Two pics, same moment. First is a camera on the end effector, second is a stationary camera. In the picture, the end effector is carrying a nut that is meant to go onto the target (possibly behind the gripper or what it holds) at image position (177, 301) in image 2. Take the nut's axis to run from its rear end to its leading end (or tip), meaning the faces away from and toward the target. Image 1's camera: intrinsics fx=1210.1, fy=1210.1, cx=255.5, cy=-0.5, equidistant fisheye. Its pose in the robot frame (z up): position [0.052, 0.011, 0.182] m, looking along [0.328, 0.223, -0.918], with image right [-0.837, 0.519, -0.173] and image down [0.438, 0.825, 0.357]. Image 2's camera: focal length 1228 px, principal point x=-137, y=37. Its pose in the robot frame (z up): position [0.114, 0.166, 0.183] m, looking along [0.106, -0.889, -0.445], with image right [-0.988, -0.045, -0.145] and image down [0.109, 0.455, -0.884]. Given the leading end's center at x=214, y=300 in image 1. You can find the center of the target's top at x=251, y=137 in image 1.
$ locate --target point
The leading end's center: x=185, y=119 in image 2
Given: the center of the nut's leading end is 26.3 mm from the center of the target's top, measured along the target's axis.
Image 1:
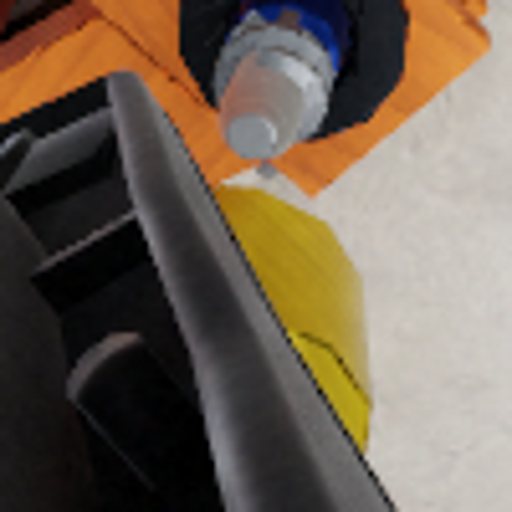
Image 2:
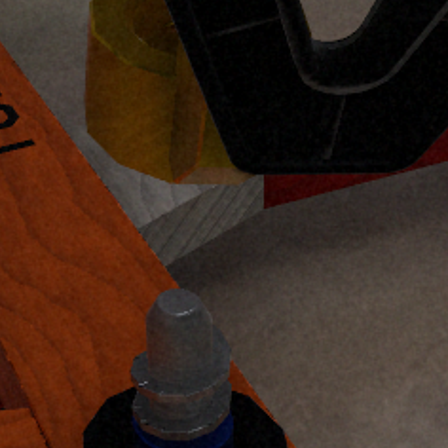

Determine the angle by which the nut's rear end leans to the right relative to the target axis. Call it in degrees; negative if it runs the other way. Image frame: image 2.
6
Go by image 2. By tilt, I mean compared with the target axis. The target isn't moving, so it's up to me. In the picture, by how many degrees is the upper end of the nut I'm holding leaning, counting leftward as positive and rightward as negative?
-6°
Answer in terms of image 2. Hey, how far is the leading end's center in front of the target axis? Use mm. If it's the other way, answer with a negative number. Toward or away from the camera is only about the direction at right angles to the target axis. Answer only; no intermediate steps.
0.9
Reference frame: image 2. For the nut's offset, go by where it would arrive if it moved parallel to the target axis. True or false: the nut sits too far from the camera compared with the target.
False
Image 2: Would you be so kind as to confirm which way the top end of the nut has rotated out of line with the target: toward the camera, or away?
Toward
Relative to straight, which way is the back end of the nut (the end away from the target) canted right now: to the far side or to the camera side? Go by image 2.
Camera side
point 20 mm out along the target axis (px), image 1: x=207, y=251
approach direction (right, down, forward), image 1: [0.17, -0.36, 0.92]
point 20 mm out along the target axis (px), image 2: x=172, y=162
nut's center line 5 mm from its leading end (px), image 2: x=189, y=84
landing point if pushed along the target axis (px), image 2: x=192, y=306
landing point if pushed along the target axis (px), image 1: x=271, y=141
